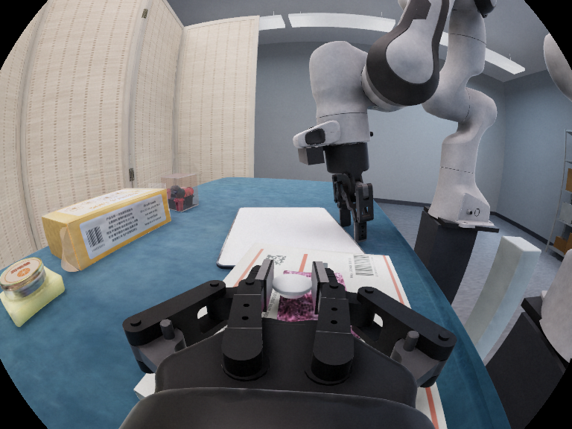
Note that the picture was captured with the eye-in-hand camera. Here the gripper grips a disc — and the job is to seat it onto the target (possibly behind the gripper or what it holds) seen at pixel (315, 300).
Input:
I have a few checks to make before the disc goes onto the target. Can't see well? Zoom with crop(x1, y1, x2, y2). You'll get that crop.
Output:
crop(150, 179, 400, 429)
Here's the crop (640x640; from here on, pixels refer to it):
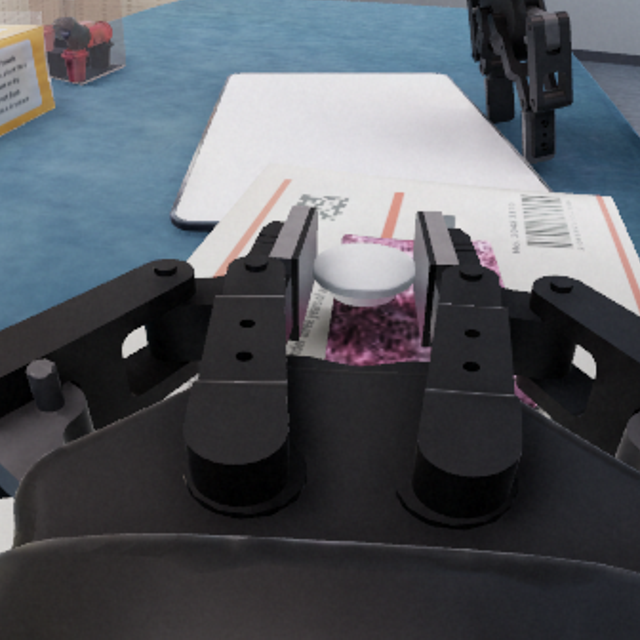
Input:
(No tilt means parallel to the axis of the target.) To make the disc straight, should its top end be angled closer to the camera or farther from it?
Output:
It should be angled closer to the camera.
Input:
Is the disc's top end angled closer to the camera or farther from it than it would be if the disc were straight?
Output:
It's angled farther from the camera.
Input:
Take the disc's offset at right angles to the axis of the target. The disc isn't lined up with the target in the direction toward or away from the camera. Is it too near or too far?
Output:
Too near
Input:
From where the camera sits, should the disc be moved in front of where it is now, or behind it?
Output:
behind
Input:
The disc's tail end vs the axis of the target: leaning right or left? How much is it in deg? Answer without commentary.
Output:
Left, 0.9°
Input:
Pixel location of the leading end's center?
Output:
(363, 289)
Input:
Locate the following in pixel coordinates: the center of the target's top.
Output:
(422, 311)
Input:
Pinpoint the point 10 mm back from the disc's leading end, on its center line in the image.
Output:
(364, 258)
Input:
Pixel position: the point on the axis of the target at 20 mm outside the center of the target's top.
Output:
(429, 257)
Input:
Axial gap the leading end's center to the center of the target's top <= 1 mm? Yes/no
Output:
No
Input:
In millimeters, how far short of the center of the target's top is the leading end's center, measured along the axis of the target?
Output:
11.3 mm
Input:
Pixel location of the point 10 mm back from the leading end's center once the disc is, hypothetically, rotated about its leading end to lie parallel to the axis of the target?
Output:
(364, 261)
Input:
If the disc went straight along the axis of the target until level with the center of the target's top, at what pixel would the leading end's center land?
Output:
(361, 319)
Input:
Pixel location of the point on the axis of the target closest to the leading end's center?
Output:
(426, 281)
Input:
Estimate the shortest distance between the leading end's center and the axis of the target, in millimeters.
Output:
18.8 mm
